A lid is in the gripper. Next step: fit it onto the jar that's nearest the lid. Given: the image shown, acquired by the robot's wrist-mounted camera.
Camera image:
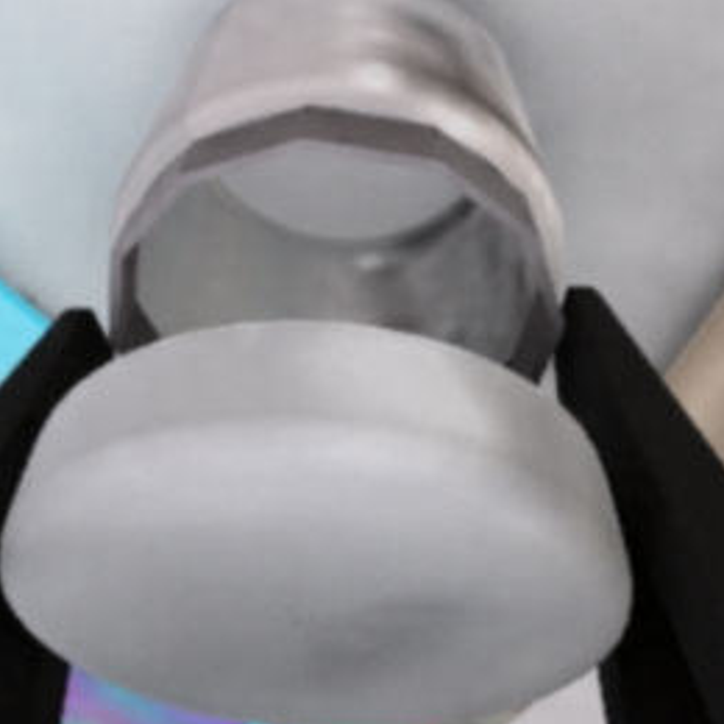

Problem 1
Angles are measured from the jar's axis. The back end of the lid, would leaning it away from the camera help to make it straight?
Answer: No
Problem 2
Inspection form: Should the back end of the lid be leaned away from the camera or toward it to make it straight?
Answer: The back end should be leaned 4° toward the camera.
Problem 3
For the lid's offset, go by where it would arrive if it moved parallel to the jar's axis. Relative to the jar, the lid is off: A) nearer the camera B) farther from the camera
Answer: B
